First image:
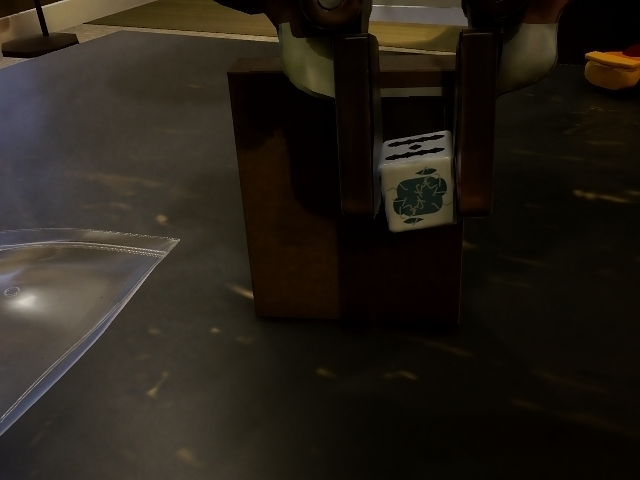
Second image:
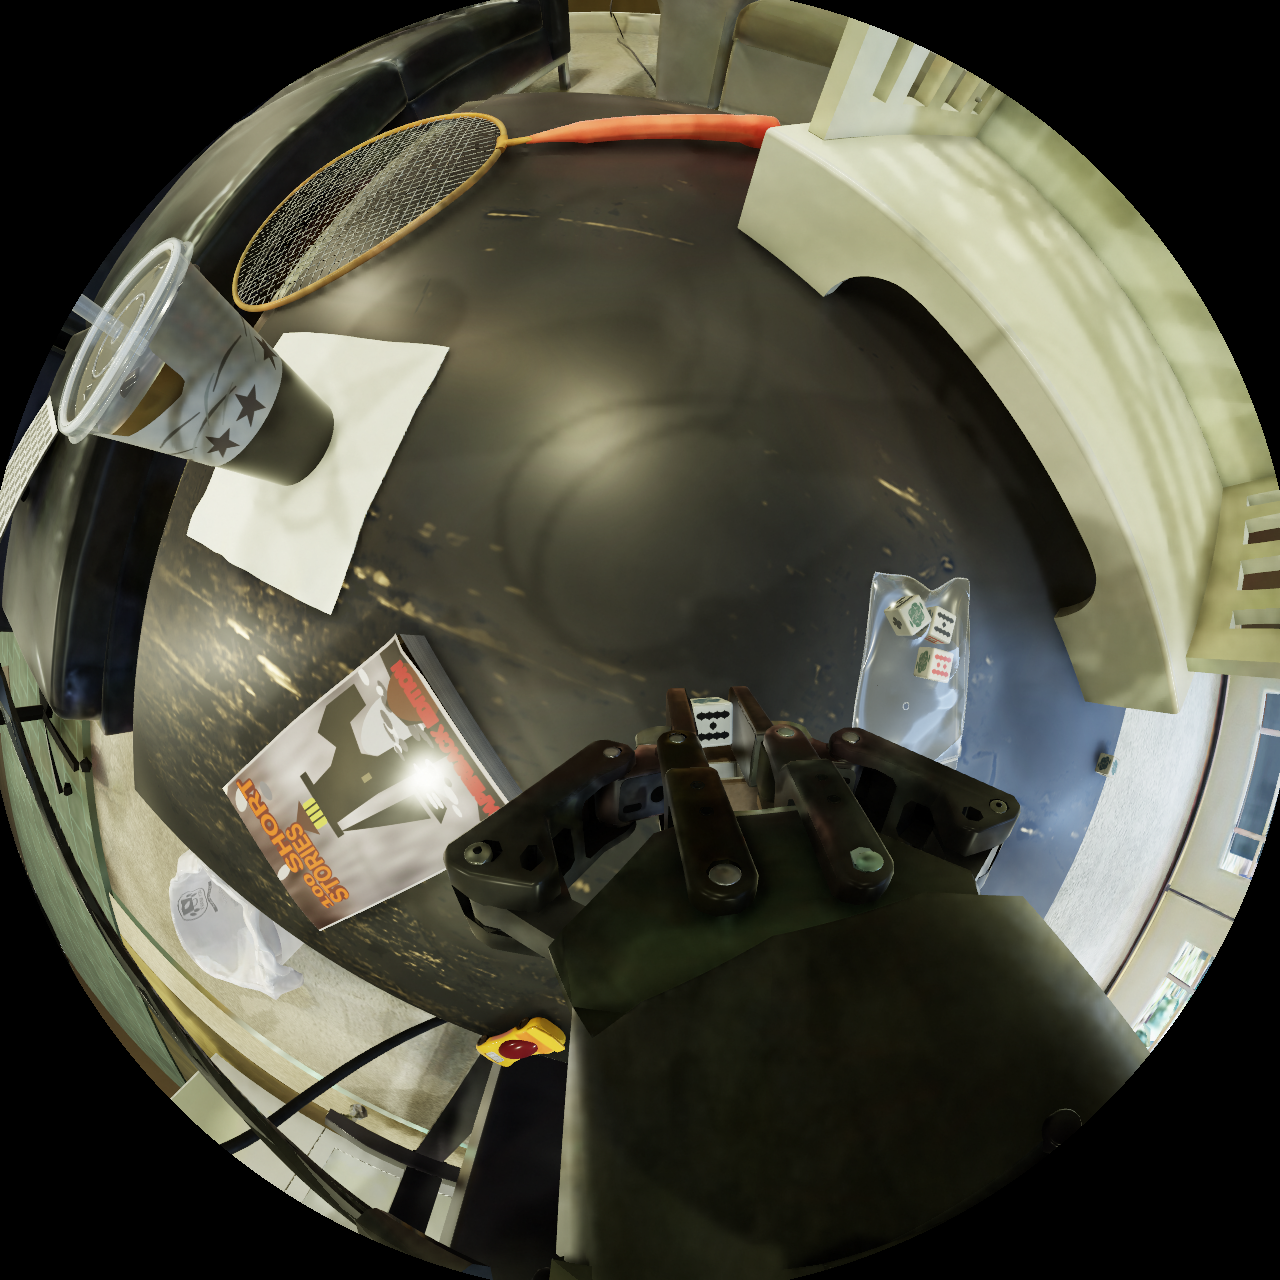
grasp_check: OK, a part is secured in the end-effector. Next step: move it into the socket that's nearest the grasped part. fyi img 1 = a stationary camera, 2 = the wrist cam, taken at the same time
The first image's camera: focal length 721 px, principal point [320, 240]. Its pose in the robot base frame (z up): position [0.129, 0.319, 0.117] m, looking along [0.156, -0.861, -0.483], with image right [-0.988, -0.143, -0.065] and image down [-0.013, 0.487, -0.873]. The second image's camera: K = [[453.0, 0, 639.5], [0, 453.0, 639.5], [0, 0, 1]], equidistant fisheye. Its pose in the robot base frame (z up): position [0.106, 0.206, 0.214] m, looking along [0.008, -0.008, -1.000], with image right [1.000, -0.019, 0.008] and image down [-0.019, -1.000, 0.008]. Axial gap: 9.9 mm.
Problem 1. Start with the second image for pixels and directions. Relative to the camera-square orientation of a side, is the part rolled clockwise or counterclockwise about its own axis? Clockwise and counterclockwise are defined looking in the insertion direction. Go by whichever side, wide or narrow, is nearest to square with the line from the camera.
counterclockwise
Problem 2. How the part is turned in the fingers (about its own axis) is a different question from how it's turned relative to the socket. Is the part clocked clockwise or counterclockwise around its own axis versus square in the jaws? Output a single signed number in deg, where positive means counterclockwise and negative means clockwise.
8
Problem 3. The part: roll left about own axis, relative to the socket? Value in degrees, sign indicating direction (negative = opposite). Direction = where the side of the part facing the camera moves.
-9
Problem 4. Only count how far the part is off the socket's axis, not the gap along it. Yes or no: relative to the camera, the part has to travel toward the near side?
Yes
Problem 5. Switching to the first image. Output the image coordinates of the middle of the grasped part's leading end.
[421, 166]
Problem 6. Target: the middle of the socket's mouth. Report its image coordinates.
[406, 133]
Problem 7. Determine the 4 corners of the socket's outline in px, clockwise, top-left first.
[367, 96], [445, 95], [443, 169], [369, 168]
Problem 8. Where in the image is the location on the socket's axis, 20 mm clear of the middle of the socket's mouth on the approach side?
[402, 167]
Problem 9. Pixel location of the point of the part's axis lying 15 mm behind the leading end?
[420, 195]
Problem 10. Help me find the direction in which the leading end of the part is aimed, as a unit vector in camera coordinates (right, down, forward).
[0.14, -0.48, 0.86]
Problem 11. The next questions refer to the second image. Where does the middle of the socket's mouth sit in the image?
[718, 770]
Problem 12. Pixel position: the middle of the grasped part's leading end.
[706, 742]
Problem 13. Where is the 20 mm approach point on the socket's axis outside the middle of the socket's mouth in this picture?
[718, 717]
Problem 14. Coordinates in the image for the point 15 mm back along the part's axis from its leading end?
[706, 702]
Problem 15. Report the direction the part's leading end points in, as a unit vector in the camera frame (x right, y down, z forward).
[0.03, 1.00, 0.01]
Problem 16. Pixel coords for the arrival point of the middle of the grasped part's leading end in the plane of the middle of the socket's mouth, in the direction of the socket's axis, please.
[706, 767]
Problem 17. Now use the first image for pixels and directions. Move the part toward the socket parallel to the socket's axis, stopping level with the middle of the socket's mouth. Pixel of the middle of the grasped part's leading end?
[422, 150]
